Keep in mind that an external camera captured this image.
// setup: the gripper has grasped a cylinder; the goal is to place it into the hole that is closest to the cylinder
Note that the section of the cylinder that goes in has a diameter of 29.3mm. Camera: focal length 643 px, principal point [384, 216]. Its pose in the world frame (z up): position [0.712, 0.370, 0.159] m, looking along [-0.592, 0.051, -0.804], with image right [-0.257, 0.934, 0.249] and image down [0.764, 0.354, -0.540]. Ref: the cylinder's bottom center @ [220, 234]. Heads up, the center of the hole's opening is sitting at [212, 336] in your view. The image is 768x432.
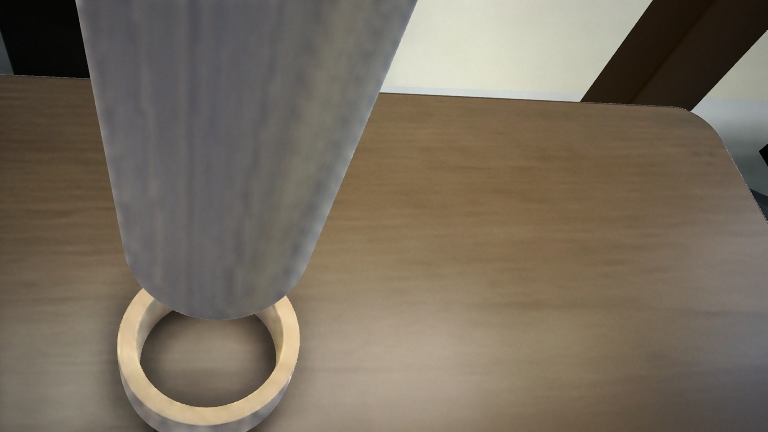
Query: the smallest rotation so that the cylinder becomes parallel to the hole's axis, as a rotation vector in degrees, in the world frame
[2, -5, 0]
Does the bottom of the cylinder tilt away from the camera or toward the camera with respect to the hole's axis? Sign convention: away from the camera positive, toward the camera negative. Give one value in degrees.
5
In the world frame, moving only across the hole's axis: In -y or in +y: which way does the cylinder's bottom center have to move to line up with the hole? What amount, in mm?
-y, 1.4 mm
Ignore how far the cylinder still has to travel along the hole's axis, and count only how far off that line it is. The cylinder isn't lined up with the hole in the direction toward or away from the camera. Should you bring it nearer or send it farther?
Farther
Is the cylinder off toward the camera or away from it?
toward
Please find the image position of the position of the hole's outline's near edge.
[205, 407]
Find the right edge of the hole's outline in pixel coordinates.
[283, 338]
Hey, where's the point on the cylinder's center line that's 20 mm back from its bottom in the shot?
[227, 169]
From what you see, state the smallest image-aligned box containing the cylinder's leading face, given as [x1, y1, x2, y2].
[123, 157, 311, 321]
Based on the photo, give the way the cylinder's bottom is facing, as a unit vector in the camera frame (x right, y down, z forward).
[-0.26, 0.46, 0.85]
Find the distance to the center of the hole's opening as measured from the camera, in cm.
15.5 cm
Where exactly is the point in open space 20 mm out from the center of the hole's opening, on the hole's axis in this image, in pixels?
[215, 298]
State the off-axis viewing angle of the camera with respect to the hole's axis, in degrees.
23°
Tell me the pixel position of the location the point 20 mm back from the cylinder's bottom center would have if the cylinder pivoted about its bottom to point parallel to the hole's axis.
[227, 158]
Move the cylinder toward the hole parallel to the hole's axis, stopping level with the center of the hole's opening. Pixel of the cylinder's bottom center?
[210, 353]
